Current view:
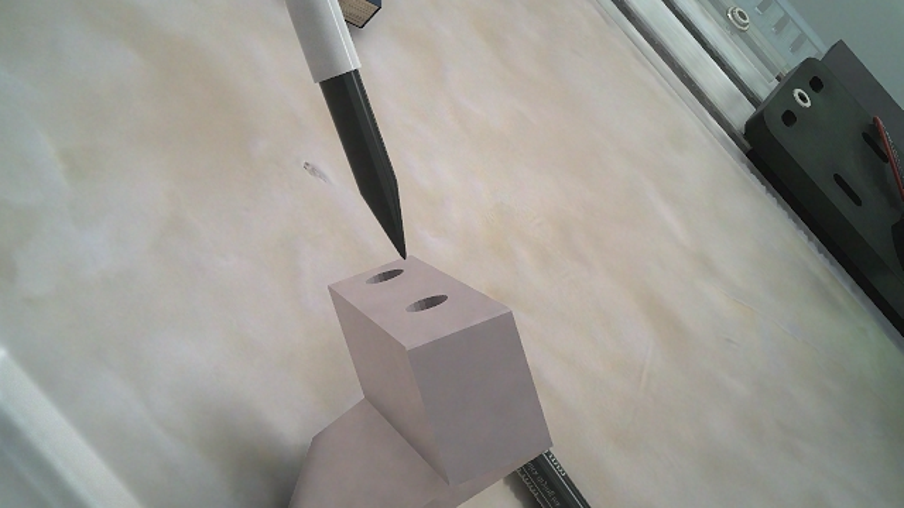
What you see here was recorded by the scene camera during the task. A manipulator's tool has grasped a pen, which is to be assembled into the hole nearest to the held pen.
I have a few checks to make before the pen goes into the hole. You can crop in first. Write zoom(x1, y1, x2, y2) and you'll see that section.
zoom(300, 130, 530, 360)
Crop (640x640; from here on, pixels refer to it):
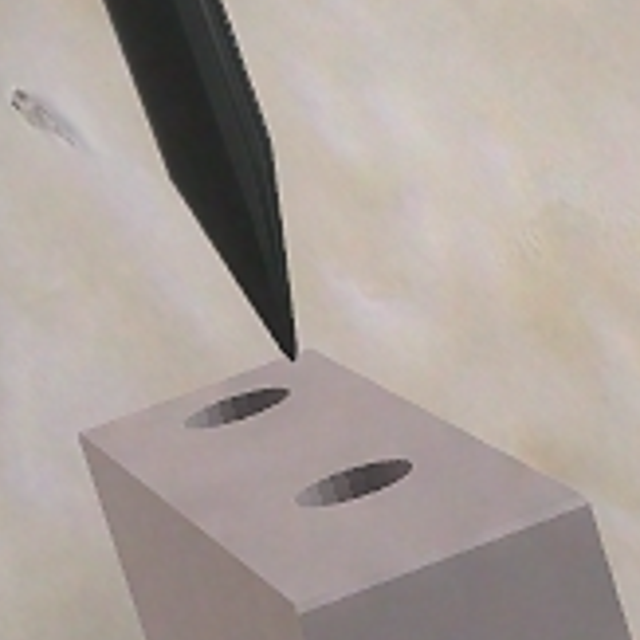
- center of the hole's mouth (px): (353, 483)
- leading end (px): (294, 362)
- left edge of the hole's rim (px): (293, 502)
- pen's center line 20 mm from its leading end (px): (201, 107)
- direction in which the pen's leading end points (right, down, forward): [0.33, 0.93, 0.15]
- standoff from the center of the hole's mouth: 7.8 mm
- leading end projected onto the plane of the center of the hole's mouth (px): (326, 460)
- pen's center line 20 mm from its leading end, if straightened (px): (212, 106)
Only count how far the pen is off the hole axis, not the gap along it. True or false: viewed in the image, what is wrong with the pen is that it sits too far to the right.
False
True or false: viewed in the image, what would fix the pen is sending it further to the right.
True
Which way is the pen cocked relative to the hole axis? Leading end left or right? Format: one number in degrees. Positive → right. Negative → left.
2
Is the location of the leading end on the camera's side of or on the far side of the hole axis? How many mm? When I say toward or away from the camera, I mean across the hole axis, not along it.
far side, 9.3 mm
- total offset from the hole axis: 9.4 mm
